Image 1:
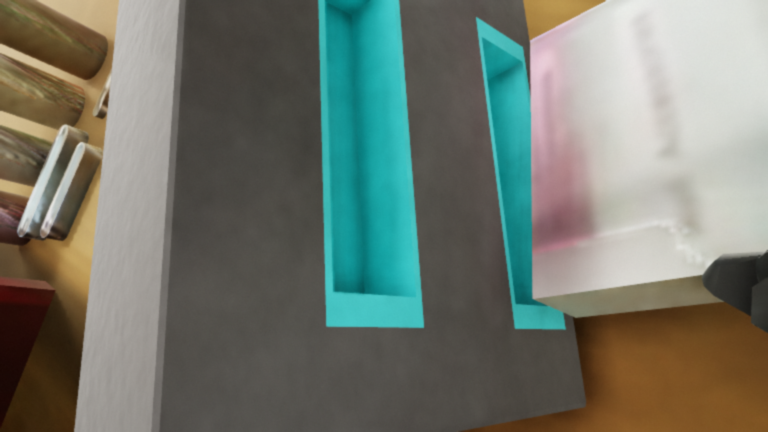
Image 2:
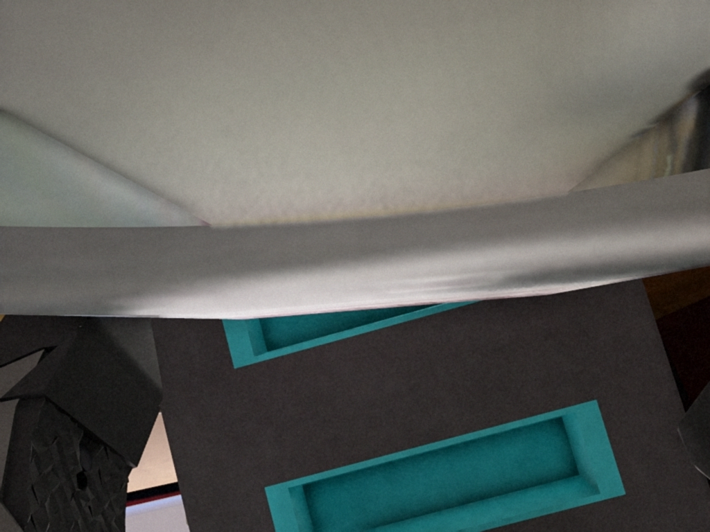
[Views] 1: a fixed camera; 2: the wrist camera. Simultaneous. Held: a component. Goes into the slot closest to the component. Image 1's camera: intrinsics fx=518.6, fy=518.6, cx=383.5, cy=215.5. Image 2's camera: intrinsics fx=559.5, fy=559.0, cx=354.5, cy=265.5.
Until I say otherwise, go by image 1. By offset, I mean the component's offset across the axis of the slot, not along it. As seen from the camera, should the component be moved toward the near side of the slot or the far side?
near
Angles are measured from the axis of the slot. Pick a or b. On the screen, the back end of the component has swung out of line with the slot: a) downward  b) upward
a
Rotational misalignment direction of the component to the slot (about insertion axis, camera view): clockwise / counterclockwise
clockwise
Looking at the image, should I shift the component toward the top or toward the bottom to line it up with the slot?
Shift it toward the top of the image.
